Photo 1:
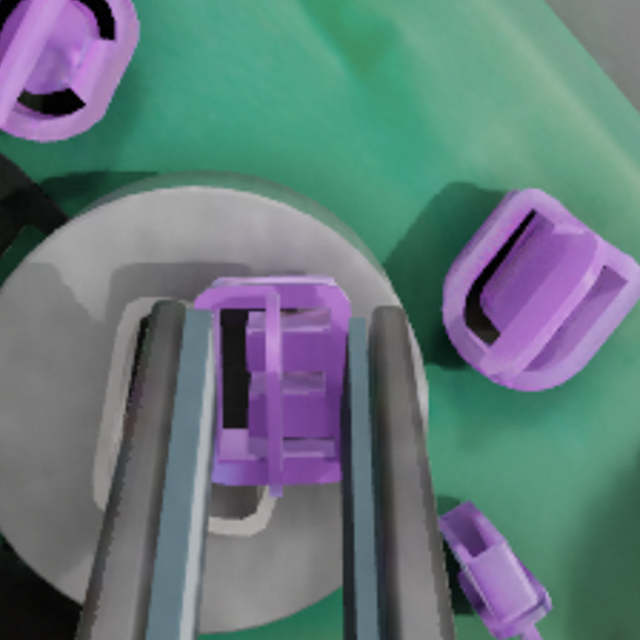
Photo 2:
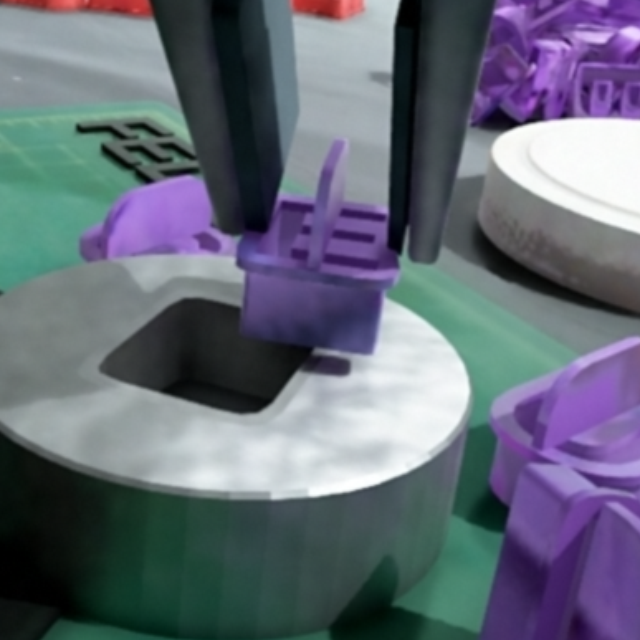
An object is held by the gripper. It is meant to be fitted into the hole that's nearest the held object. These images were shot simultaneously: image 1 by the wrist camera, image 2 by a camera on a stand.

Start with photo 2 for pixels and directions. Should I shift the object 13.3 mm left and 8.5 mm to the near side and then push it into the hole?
No. Twist the object 11° clockwise, as seen from its rear end. Then make that move, and slide it straight in.
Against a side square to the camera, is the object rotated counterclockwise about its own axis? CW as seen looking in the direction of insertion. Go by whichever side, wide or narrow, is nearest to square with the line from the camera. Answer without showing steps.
no
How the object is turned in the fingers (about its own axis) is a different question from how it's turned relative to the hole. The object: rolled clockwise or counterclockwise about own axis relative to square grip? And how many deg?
counterclockwise, 3°
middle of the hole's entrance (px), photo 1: (196,418)
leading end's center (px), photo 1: (276,357)
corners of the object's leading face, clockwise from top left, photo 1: (210,277), (339,275), (341,435), (215,438)
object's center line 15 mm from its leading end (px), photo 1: (274,396)
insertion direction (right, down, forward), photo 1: [-0.02, -0.11, 0.99]
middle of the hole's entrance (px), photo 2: (217,350)
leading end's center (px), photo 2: (318,309)
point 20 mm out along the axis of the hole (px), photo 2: (229,211)
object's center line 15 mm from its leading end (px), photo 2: (329,209)
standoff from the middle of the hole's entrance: 3.8 mm
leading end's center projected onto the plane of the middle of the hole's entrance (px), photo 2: (315,333)
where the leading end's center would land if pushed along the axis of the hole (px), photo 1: (276,349)
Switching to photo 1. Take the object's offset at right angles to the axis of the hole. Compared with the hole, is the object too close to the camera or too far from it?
Too close
